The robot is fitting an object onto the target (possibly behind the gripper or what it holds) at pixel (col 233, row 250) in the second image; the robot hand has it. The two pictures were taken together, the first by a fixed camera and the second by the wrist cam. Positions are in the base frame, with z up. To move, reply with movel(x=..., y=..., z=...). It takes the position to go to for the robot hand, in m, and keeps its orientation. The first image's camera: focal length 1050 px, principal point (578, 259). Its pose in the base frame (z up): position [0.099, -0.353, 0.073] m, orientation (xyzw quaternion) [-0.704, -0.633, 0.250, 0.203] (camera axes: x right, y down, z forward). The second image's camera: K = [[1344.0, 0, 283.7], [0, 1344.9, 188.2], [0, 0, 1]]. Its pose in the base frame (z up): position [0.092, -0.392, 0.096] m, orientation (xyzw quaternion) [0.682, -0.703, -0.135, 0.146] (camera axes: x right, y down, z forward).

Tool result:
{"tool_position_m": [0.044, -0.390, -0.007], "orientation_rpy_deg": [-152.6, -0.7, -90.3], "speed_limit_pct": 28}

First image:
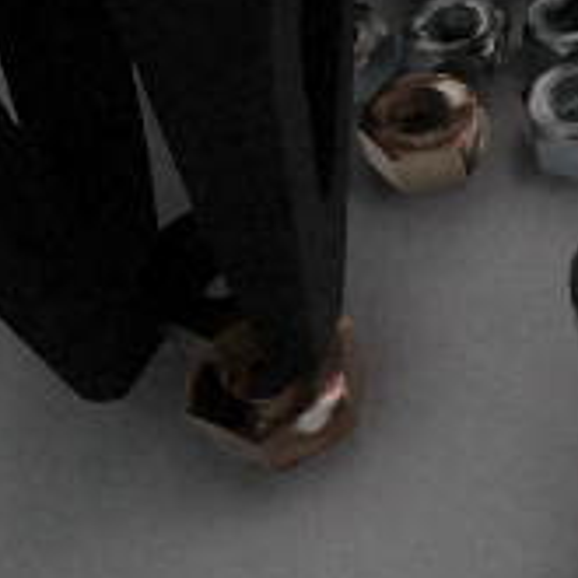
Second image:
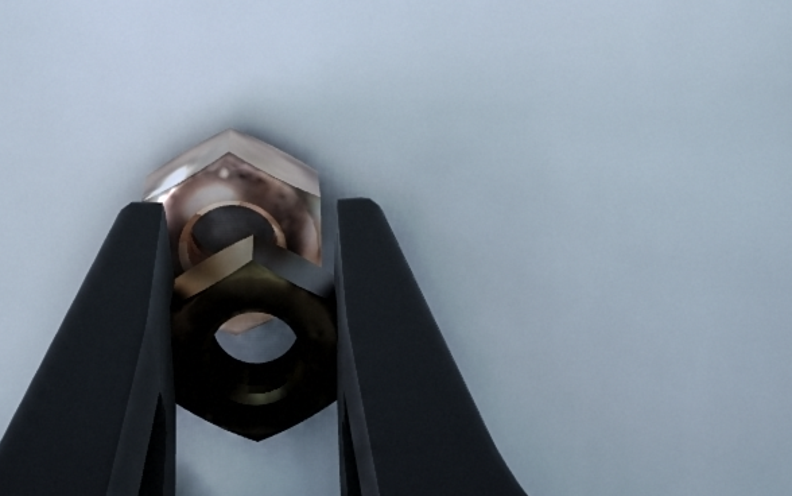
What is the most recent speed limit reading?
28%
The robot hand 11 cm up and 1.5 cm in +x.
movel(x=0.059, y=-0.390, z=0.103)
